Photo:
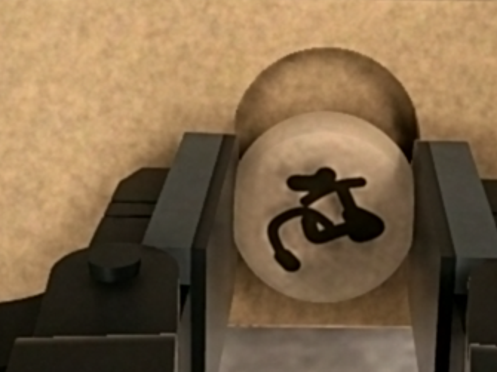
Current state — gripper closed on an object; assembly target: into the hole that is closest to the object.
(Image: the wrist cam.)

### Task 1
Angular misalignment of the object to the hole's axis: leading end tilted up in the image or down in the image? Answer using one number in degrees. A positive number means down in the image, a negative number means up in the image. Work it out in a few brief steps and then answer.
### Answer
Leading end at [324, 191]
10 mm back along its center line: [323, 221]
If it were straight, that would be at [324, 211]
The difference has a component of 10.8 px down in the image
At about 7.7 px/mm, that's 10.8 / 7.7 = 1.4 mm
Its tail end leans asin(1.4 / 10) = 8° that way, so its leading end points up in the image
Answer: -8
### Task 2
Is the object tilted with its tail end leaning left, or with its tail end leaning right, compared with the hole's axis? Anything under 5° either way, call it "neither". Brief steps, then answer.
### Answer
Leading end at [324, 191]
10 mm back along its center line: [323, 221]
If it were straight, that would be at [324, 211]
The difference has a component of 0.8 px left
At about 7.89 px/mm, that's 0.8 / 7.89 = 0.1 mm
Its tail end leans asin(0.1 / 10) = 1° that way, so its leading end points right
Answer: neither
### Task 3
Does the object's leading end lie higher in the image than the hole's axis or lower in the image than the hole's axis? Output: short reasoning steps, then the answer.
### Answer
Leading end at [324, 191], hole at [326, 140]
Gap along the axis ≈ 1.7 mm
Pushed straight in, it lands at [324, 187]
Its miss has a component of 47.4 px down in the image
Scale that way ≈ 7.21 px/mm
Offset = 47.4 / 7.21 = 6.6 mm
Answer: lower
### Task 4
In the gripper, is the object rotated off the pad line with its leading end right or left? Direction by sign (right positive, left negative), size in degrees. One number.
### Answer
0
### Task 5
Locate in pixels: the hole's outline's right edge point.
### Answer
[420, 140]
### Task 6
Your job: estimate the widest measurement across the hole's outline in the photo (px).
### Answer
189 px
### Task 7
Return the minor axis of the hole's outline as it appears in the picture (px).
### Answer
184 px
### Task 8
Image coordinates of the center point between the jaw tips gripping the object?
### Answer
[324, 228]
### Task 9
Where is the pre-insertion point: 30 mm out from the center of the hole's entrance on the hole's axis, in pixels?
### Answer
[327, 198]
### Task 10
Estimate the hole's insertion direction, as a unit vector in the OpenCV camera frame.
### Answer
[-0.01, -0.10, 0.99]
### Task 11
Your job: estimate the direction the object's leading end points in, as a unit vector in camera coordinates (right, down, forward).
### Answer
[0.00, -0.24, 0.97]
